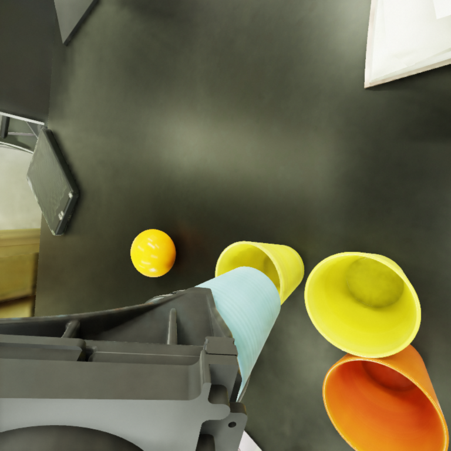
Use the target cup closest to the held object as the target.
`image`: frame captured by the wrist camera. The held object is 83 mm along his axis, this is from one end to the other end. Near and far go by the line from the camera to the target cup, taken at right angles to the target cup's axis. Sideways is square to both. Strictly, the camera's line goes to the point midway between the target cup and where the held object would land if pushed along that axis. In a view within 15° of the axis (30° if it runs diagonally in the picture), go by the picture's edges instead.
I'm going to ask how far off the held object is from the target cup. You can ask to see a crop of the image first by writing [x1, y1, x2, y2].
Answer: [150, 230, 340, 420]
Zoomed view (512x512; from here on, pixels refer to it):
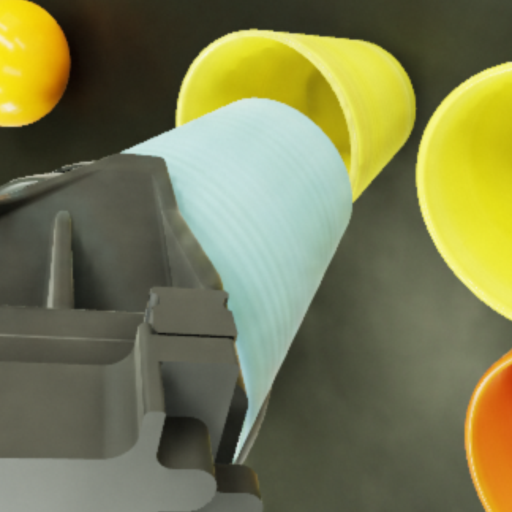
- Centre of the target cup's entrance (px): [258, 137]
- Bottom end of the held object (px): [277, 173]
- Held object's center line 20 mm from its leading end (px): [245, 204]
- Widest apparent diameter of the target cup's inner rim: 209 px
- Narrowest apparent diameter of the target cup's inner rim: 162 px
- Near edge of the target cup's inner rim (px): [340, 101]
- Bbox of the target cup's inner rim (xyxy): [180, 37, 350, 239]
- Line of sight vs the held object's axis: 44°
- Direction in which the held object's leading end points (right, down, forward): [0.58, -0.28, 0.77]
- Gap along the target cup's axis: 14 mm
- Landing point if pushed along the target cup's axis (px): [298, 163]
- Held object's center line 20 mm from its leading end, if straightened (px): [243, 189]

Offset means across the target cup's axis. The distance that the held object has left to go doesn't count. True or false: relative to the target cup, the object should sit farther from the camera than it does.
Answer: True

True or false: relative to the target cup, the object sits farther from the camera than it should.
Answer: False

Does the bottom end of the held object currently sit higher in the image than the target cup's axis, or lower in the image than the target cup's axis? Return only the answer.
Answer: Lower

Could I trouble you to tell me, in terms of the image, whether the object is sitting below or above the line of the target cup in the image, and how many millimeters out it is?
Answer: Below, 13 mm

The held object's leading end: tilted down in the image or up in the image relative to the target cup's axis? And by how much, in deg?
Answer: 13° up

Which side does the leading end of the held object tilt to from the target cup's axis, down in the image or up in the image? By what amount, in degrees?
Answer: 13° up
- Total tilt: 14°
